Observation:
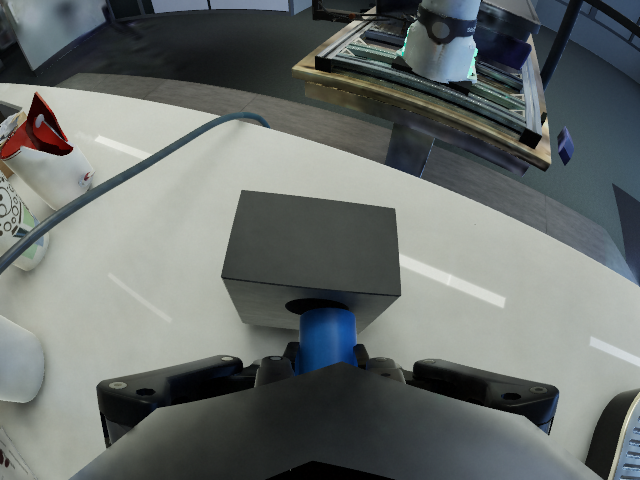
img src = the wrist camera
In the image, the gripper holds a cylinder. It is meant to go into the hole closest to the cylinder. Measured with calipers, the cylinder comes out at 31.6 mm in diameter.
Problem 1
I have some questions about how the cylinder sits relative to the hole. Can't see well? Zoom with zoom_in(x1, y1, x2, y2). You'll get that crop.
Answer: zoom_in(260, 270, 420, 430)
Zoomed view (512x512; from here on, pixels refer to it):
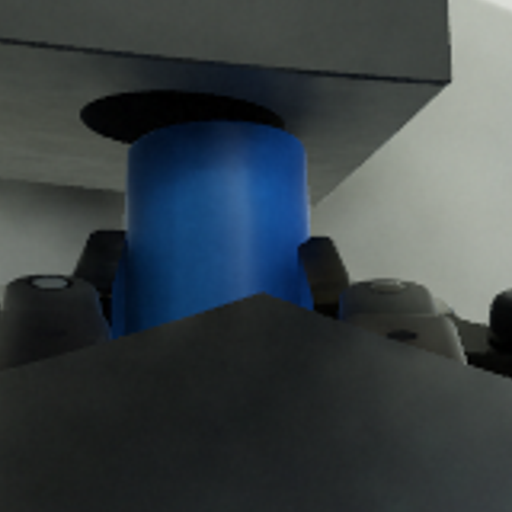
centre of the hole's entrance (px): (182, 124)
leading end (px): (216, 153)
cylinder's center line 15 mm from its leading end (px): (216, 234)
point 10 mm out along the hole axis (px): (178, 179)
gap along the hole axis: 4.5 mm
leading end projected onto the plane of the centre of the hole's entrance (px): (217, 129)

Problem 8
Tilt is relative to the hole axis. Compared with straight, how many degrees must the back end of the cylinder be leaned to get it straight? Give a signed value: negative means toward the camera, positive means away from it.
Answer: +6°

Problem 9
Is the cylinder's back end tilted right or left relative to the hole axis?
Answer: right
